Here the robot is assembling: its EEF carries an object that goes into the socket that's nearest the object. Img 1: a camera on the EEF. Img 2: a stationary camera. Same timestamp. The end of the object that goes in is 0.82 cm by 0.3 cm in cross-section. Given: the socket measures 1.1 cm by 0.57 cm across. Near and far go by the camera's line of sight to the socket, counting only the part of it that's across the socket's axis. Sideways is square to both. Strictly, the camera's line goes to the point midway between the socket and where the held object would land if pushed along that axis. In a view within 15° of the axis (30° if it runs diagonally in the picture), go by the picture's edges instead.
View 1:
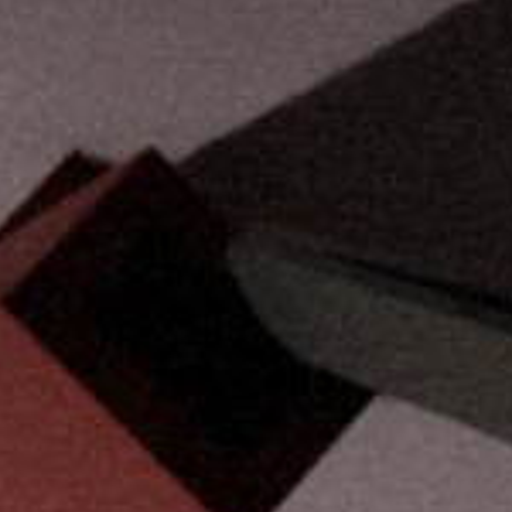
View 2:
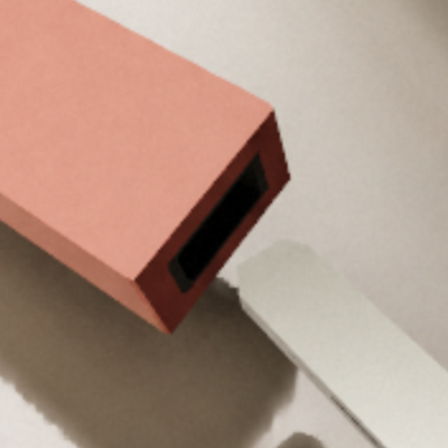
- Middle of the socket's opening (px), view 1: (198,344)
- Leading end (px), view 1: (260,283)
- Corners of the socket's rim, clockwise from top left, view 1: (164,242), (297,376), (233,447), (98,312)
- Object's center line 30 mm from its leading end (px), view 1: (506,366)
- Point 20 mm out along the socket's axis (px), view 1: (317,297)
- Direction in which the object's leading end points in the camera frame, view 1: [-0.44, -0.07, 0.90]
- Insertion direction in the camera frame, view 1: [-0.37, 0.20, 0.91]
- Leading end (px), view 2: (258,258)
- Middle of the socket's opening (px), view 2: (221,224)
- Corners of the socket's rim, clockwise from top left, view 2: (251,164), (261,193), (190,284), (176,258)
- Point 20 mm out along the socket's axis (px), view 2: (409,339)
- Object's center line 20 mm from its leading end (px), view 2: (407,407)
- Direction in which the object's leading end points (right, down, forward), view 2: [-0.64, -0.51, 0.58]
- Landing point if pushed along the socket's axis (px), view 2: (230,241)
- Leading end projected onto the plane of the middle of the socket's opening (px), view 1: (242,292)
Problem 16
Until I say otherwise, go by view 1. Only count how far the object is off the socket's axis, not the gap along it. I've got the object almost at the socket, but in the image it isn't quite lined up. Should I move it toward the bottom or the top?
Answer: bottom
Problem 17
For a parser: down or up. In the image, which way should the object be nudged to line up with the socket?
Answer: down
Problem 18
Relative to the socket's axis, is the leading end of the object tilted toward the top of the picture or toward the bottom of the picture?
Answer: Up
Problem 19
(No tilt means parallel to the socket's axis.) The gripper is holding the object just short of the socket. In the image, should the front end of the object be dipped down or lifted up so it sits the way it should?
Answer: down
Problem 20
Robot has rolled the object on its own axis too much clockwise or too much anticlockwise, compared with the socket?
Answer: clockwise
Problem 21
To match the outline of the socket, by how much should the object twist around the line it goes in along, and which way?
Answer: Anticlockwise, 9°.
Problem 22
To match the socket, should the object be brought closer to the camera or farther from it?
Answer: Closer
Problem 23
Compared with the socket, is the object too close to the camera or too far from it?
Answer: Too far
